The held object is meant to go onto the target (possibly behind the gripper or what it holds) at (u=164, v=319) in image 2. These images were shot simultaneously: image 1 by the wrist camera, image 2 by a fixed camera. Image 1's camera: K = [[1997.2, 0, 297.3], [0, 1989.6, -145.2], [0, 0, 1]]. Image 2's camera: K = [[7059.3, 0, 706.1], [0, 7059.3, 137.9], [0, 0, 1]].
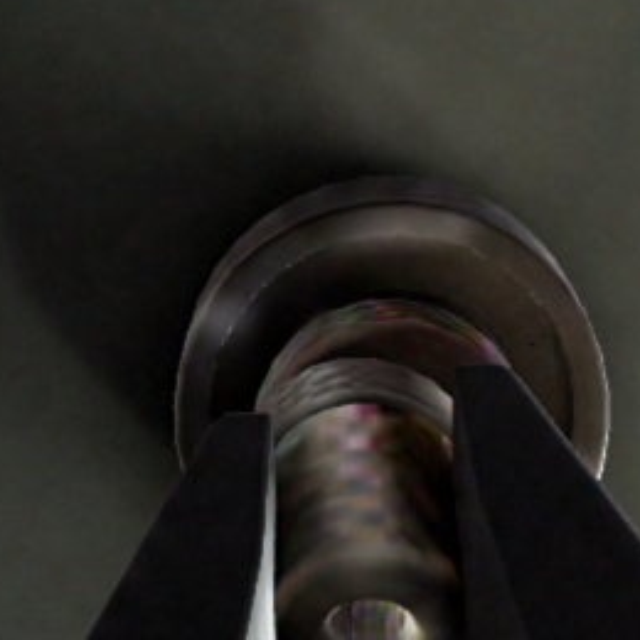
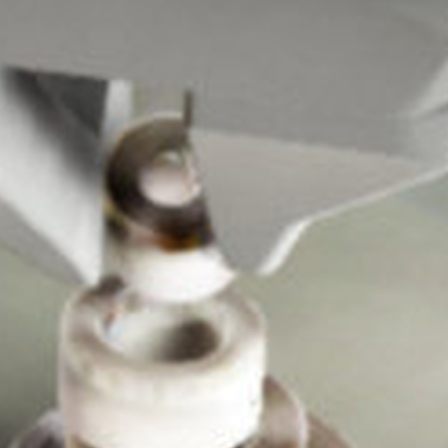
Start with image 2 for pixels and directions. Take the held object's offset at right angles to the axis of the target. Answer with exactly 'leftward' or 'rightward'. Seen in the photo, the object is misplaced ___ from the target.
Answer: rightward
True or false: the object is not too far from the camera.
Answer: False
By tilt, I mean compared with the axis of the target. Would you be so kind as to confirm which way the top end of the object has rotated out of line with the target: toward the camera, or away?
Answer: Toward
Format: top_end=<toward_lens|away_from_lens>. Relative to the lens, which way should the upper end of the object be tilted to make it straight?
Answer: top_end=away_from_lens
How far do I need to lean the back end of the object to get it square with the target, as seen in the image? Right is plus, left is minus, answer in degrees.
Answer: 3°
